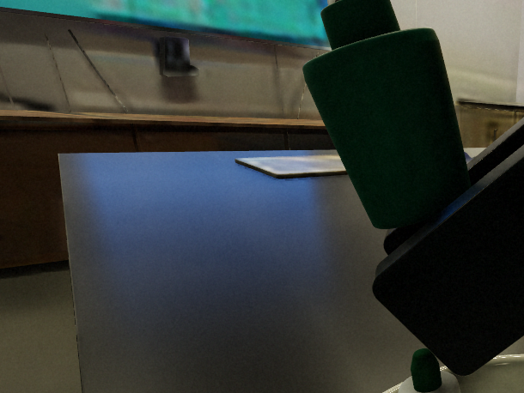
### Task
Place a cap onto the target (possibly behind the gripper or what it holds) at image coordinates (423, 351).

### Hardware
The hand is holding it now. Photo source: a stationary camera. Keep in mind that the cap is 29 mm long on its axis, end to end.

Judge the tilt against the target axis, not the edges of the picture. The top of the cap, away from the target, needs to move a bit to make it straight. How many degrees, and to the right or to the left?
20° to the right
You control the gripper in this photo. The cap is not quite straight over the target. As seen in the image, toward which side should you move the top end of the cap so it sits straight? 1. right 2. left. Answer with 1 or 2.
1
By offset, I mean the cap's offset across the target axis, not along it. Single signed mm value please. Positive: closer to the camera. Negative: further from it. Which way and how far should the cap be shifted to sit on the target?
1.8
